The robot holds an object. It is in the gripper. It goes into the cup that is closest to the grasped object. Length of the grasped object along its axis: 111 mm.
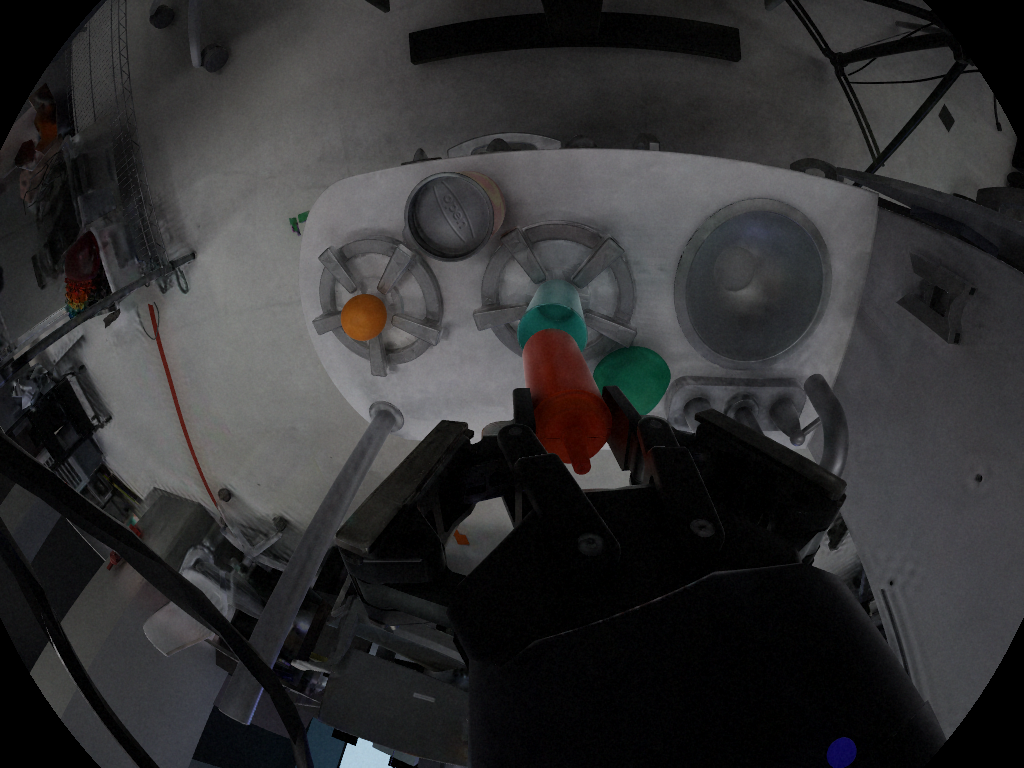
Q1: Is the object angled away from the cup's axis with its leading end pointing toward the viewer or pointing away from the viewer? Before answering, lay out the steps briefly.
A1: Leading end at (550, 355)
50 mm back along its center line: (561, 391)
If it were straight, that would be at (544, 403)
The difference has a component of 13.4 px toward the viewer
At about 1.64 px/mm, that's 13.4 / 1.64 = 8.2 mm
Its tail end leans asin(8.2 / 50) = 9° that way, so its leading end points away from the viewer
Final answer: away

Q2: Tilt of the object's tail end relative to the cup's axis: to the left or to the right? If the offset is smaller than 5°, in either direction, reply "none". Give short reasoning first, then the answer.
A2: Leading end at (550, 355)
50 mm back along its center line: (561, 391)
If it were straight, that would be at (544, 403)
The difference has a component of 14.8 px to the right
At about 2.01 px/mm, that's 14.8 / 2.01 = 7.4 mm
Its tail end leans asin(7.4 / 50) = 9° that way, so its leading end points to the left
Final answer: right

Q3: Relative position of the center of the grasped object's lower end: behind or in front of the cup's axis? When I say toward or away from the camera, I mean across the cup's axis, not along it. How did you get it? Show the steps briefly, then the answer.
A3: Leading end at (550, 355), cup at (552, 335)
Gap along the axis ≈ 30.9 mm
Pushed straight in, it lands at (553, 333)
Its miss has a component of 3.1 px toward the viewer
Scale that way ≈ 1.32 px/mm
Offset = 3.1 / 1.32 = 2.3 mm
Final answer: in front

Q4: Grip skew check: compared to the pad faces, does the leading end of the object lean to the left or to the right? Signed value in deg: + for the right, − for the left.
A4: +2
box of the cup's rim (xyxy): [518, 304, 586, 365]
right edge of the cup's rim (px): (585, 340)
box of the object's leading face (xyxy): [522, 327, 578, 381]
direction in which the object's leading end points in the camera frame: [-0.01, -0.42, 0.91]
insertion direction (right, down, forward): [0.15, -0.55, 0.82]
